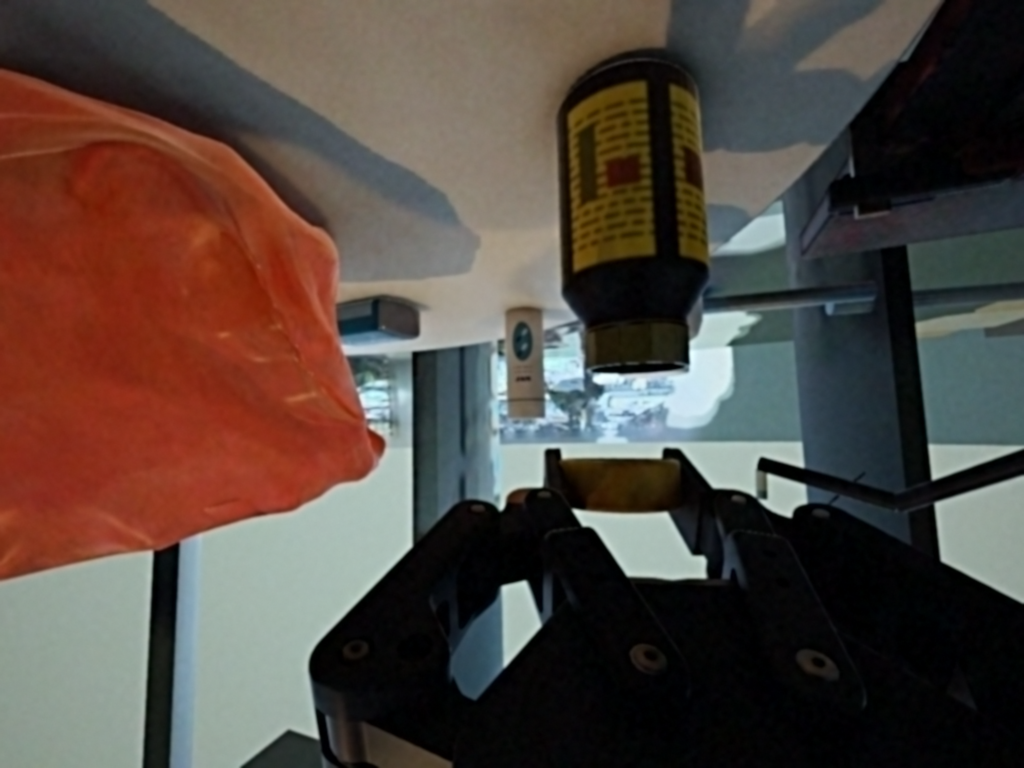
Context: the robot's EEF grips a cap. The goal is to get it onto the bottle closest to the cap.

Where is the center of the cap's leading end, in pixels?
[616, 458]

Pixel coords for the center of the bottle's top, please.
[636, 369]

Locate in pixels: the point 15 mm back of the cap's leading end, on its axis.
[617, 501]

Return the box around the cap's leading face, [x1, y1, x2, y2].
[557, 456, 679, 460]

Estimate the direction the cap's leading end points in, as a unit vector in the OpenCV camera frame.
[0.01, -0.99, 0.15]

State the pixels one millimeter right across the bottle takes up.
2.9

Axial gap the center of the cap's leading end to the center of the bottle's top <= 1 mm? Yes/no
No

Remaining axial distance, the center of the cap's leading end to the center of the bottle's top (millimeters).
31.4 mm

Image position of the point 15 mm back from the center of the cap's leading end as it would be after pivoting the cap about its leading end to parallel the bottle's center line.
[618, 501]

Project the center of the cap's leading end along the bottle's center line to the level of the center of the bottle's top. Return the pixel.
[612, 370]

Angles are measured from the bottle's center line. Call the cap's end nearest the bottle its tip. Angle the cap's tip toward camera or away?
toward

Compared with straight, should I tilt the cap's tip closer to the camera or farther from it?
Closer to the camera.

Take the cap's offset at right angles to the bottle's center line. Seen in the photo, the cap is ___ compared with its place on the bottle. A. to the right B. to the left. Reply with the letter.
B
